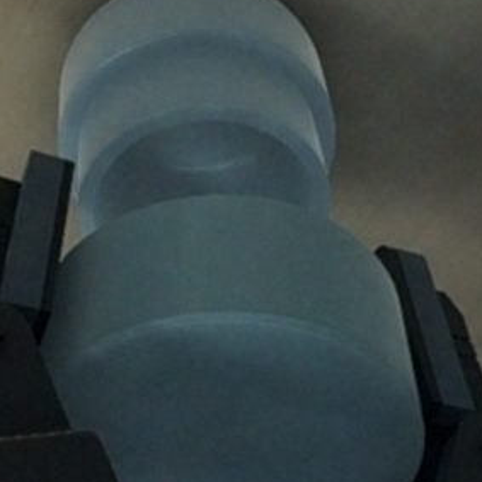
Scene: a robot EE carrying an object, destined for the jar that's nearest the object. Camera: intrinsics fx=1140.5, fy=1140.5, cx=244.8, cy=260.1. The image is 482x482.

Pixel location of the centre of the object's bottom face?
x=219, y=336

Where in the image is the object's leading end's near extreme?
x=203, y=194

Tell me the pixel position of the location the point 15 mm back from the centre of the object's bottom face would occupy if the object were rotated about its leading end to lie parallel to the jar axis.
x=227, y=413

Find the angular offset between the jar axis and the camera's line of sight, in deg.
39

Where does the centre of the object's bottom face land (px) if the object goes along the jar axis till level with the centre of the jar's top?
x=202, y=188

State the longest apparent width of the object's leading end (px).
365

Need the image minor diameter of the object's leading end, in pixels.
256

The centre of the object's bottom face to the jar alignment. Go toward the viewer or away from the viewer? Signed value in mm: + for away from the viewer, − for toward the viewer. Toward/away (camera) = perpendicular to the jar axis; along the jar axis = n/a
5.3

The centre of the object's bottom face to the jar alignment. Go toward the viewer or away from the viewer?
away

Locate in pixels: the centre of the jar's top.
x=205, y=212

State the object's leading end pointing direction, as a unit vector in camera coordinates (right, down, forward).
[-0.04, -0.66, 0.75]

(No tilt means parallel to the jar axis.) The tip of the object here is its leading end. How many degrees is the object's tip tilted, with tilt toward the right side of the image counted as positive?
3°

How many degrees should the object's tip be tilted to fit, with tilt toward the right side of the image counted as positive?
-3°

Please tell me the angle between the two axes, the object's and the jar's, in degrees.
3
